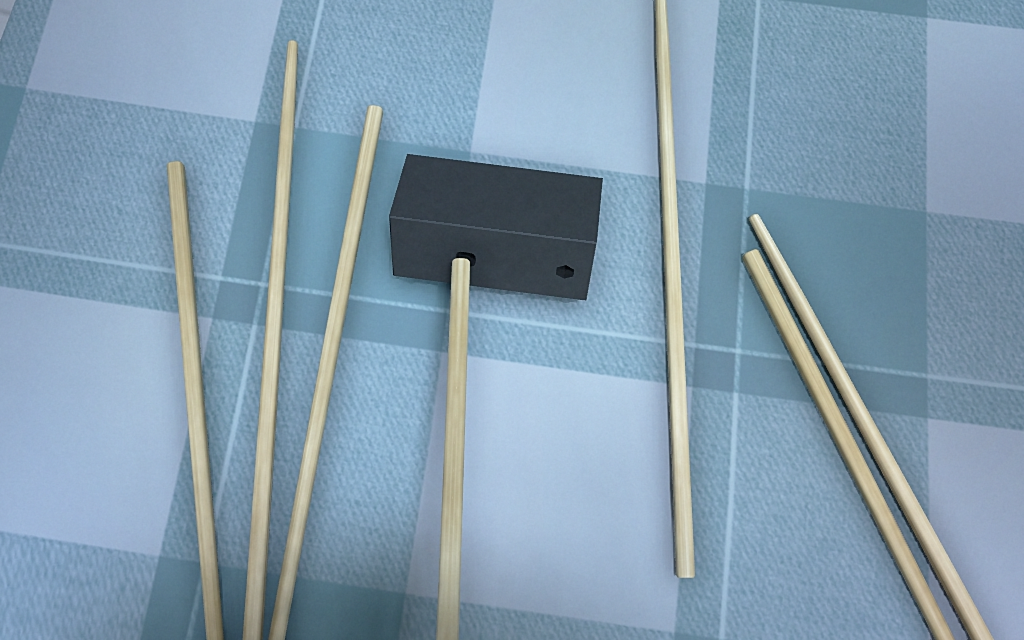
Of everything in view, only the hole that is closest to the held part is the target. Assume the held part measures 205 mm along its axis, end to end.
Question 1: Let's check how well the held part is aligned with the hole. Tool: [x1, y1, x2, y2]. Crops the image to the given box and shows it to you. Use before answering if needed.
[410, 220, 540, 350]
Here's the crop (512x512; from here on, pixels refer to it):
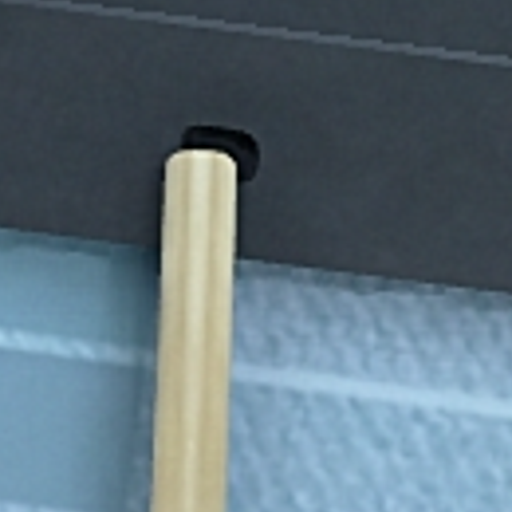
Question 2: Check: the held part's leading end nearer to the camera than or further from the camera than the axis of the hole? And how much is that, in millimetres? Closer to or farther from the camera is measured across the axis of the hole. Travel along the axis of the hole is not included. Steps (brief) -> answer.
Leading end at (201, 170), hole at (219, 154)
Gap along the axis ≈ 7.6 mm
Pushed straight in, it lands at (217, 96)
Its miss has a component of 56.4 px nearer to the camera
Scale that way ≈ 9.01 px/mm
Offset = 56.4 / 9.01 = 6.3 mm
Answer: Nearer, 6.3 mm
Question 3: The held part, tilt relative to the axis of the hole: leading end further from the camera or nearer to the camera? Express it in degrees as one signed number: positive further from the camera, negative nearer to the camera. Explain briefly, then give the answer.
Leading end at (201, 170)
20 mm back along its center line: (193, 382)
If it were straight, that would be at (156, 380)
The difference has a component of 4.5 px nearer to the camera
At about 8.92 px/mm, that's 4.5 / 8.92 = 0.5 mm
Its tail end leans asin(0.5 / 20) = 1° that way, so its leading end points further from the camera
Answer: 1
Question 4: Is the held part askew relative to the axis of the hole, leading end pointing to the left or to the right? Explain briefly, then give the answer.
Leading end at (201, 170)
20 mm back along its center line: (193, 382)
If it were straight, that would be at (156, 380)
The difference has a component of 36.6 px to the right
At about 14.38 px/mm, that's 36.6 / 14.38 = 2.5 mm
Its tail end leans asin(2.5 / 20) = 7° that way, so its leading end points to the left
Answer: Left
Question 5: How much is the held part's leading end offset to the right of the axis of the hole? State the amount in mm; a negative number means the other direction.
-1.1
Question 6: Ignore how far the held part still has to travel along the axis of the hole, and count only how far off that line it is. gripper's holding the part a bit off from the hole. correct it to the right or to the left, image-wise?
to the right
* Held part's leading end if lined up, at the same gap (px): (203, 228)
